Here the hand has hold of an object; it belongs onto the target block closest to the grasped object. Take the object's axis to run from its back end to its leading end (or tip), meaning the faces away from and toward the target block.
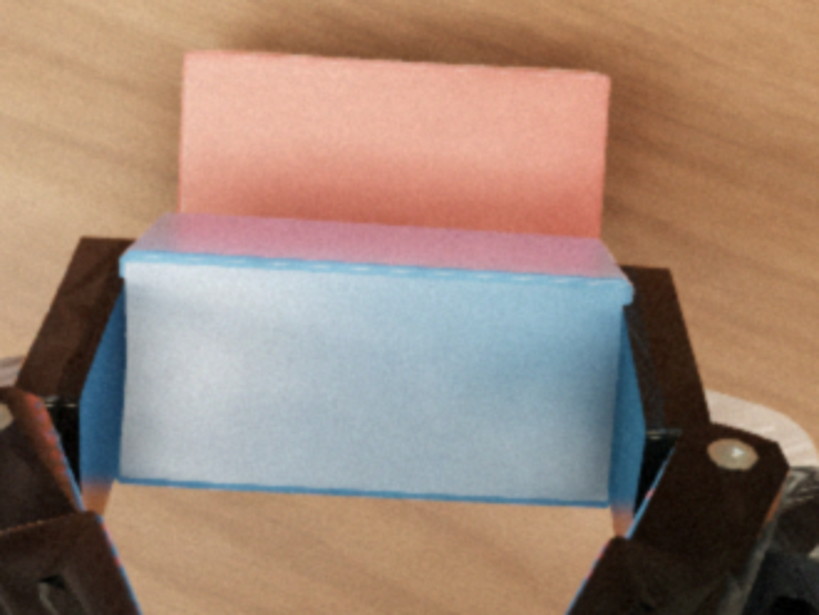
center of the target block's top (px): (391, 166)
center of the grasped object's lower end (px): (377, 326)
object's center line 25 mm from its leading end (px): (373, 373)
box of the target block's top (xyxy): [173, 51, 610, 278]
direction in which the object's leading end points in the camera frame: [-0.05, -0.12, 0.99]

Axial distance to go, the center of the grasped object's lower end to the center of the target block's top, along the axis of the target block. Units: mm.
Hard to tell from nearly end-on: roughly 1 to 24 mm. A look from the side would help.
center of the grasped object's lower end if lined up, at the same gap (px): (388, 173)
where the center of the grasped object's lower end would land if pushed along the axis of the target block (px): (380, 311)

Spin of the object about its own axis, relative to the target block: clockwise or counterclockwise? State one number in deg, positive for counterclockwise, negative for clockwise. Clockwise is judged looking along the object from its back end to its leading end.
-1

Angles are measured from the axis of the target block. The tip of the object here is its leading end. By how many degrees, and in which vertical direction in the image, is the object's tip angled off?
2° up

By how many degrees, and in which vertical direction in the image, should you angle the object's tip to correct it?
2° down

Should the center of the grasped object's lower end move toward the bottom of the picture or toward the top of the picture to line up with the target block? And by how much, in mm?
up, 20.7 mm

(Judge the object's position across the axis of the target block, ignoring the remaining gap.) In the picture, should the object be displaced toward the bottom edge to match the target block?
No

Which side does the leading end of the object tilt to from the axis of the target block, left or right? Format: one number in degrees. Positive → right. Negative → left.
-1

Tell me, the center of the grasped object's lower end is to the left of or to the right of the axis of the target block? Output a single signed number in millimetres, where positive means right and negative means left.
-1.6

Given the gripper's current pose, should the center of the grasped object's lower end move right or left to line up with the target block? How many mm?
right, 1.6 mm
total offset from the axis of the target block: 20.8 mm
